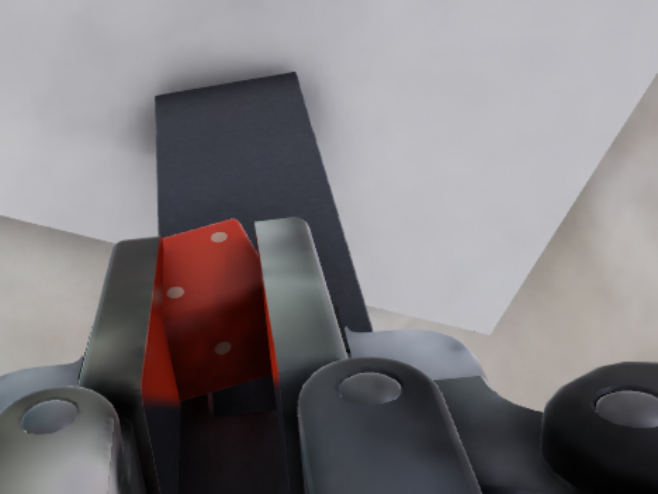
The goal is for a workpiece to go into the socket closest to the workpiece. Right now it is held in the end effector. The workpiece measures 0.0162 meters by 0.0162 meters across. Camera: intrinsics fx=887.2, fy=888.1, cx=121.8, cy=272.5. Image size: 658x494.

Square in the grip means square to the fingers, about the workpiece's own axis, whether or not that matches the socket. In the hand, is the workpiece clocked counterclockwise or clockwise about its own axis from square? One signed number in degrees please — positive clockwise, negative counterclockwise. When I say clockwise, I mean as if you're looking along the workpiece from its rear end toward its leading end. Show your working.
Across its leading end, its midline runs from (157, 367) to (265, 336)
Square in the fingers, that would run from (155, 357) to (268, 345)
So it's rolled about 15° counterclockwise
=> -15
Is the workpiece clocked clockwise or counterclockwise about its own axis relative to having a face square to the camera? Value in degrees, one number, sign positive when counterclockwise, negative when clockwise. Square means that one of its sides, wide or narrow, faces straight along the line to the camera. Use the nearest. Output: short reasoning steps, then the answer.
Across its leading end, its midline runs from (157, 367) to (265, 336)
Square to the camera, that would run from (155, 359) to (268, 343)
So it's rolled about 11° counterclockwise
=> 11
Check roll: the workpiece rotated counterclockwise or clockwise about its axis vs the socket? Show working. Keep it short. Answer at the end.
Across its leading end, its midline runs from (157, 367) to (265, 336)
Matched to the socket, that would run from (155, 357) to (268, 345)
So it's rolled about 13° counterclockwise
=> counterclockwise
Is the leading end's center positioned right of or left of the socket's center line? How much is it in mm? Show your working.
Leading end at (211, 351), socket at (268, 362)
Gap along the axis ≈ 4.2 mm
Pushed straight in, it lands at (215, 372)
Its miss has a component of 53.7 px left
Scale that way ≈ 7.01 px/mm
Offset = 53.7 / 7.01 = 7.7 mm
=> 7.7 mm left
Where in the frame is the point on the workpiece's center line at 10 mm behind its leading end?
(203, 298)
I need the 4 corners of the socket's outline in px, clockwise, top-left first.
(201, 327), (322, 311), (343, 401), (208, 417)
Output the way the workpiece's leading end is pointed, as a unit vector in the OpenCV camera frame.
[0.17, 0.76, 0.63]
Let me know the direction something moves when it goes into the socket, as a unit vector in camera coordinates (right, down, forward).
[0.20, 0.76, 0.62]
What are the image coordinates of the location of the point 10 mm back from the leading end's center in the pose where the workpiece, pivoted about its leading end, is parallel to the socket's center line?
(201, 298)
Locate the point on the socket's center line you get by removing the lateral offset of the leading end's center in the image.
(265, 341)
